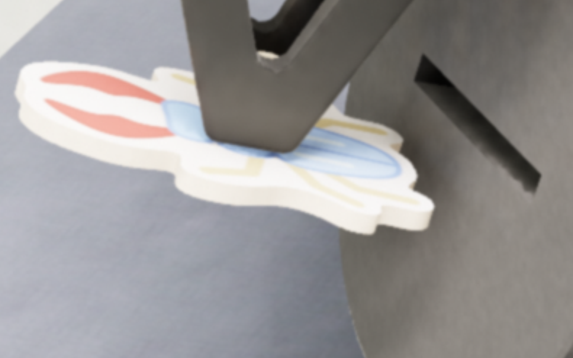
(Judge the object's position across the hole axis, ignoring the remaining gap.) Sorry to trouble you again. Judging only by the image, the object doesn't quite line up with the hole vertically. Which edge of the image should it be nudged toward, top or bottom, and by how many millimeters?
Top, 10.1 mm

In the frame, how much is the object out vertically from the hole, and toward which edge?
10.1 mm, toward the bottom edge

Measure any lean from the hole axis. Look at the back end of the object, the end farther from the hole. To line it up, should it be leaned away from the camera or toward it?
Toward it

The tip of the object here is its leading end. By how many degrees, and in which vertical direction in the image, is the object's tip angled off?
3° down

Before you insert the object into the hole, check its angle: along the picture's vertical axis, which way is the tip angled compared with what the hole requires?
Down

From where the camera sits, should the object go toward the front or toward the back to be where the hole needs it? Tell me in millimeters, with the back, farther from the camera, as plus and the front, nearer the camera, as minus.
-9.5 mm

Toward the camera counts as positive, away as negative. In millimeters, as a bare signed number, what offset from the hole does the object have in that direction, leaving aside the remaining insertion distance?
-9.5
